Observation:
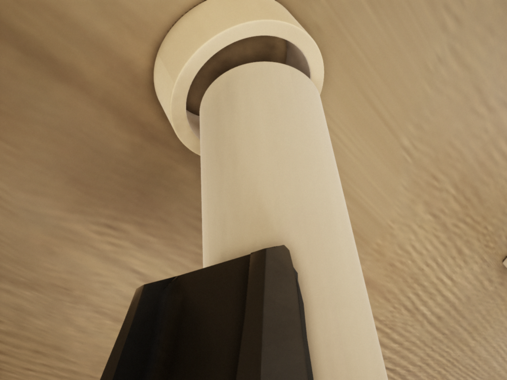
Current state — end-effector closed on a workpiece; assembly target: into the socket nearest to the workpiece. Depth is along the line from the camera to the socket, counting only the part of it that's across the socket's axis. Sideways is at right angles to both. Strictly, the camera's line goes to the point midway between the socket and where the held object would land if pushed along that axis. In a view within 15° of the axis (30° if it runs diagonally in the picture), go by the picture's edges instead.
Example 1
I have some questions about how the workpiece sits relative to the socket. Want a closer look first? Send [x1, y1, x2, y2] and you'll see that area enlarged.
[160, 0, 460, 300]
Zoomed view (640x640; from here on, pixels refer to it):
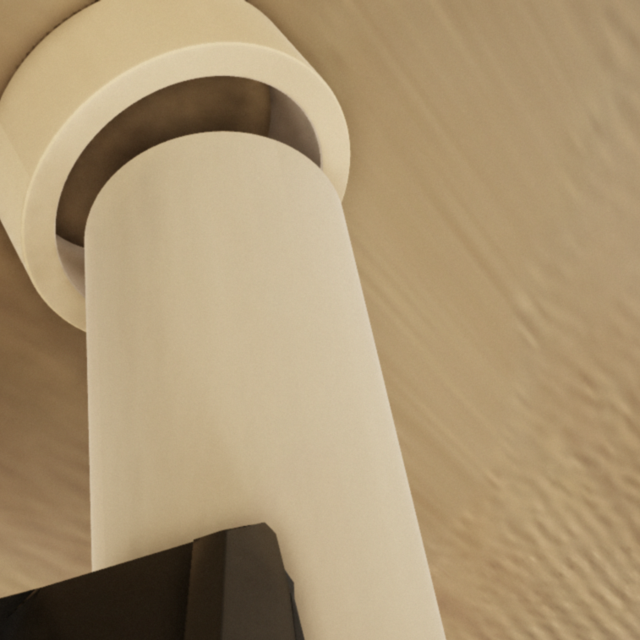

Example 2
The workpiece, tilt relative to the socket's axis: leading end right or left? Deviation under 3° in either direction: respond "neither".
Right
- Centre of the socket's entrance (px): (192, 207)
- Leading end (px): (214, 239)
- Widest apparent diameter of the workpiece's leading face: 260 px
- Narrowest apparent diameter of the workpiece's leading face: 202 px
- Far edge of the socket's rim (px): (248, 289)
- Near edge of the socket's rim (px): (126, 109)
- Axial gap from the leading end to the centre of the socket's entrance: 7 mm
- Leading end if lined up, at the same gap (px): (214, 239)
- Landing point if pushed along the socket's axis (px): (192, 206)
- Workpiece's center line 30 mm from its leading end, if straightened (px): (335, 415)
